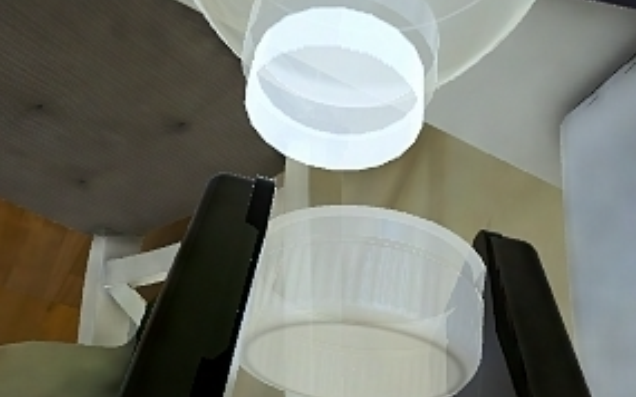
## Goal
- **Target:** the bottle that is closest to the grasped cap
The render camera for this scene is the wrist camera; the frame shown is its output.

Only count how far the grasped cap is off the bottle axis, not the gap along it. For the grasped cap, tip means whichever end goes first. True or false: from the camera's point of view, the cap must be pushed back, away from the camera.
False
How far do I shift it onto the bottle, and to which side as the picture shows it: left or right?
6 mm to the left
